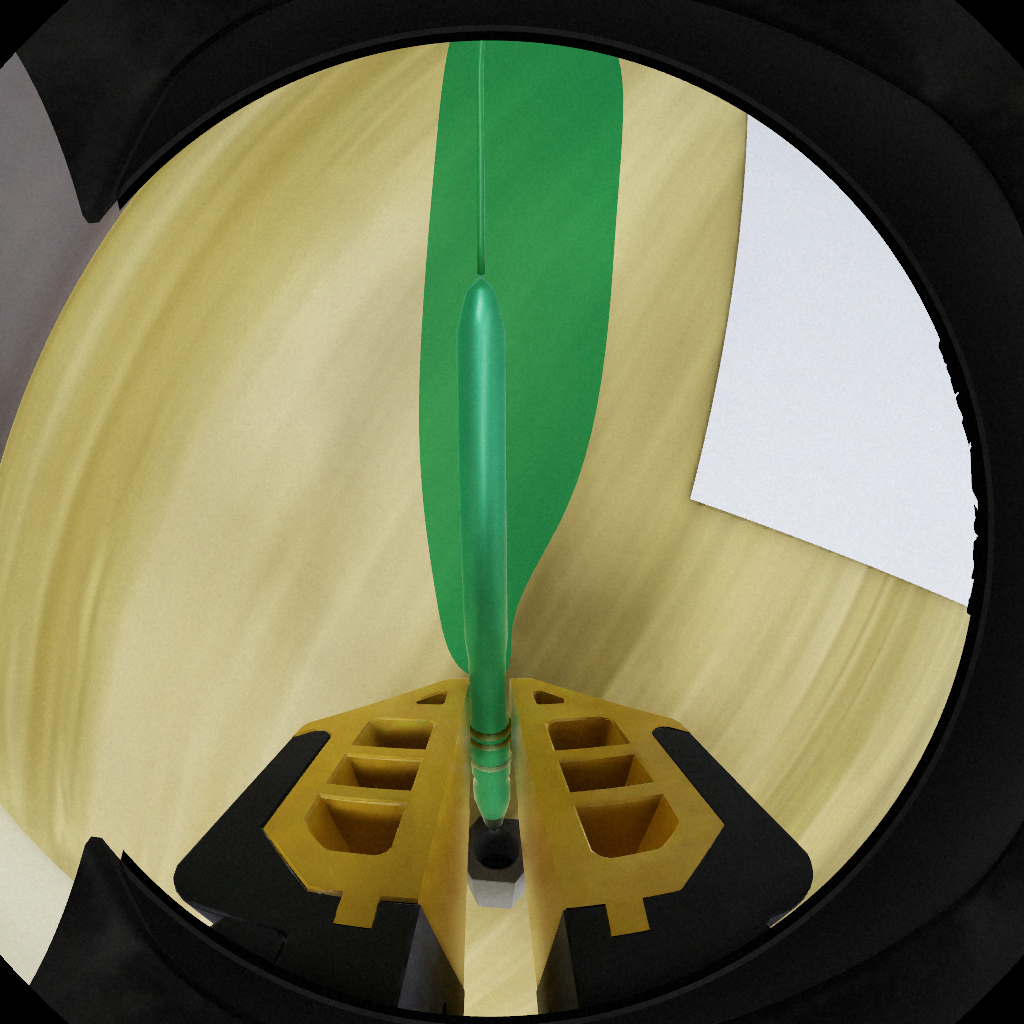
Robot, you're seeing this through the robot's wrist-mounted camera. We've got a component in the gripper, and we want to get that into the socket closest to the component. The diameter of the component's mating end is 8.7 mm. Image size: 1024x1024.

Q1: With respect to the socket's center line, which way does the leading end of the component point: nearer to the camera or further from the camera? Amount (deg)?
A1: nearer, 16 degrees
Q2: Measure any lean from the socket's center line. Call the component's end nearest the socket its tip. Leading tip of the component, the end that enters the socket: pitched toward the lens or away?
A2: Toward the lens
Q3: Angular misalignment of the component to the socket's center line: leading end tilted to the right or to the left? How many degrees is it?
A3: right, 1 degree
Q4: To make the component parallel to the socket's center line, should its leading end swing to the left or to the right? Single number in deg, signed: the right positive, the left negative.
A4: -1
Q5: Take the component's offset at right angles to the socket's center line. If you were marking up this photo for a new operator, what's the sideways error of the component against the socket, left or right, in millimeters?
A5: Left, 0.6 mm
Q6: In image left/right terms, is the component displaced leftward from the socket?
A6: Yes
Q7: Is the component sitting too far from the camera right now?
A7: Yes
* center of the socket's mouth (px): (496, 849)
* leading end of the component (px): (493, 829)
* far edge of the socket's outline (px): (496, 828)
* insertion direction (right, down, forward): [-0.02, 0.84, 0.54]
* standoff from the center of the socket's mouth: 6.3 mm
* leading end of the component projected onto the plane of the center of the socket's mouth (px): (494, 835)
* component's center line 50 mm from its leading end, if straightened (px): (491, 743)
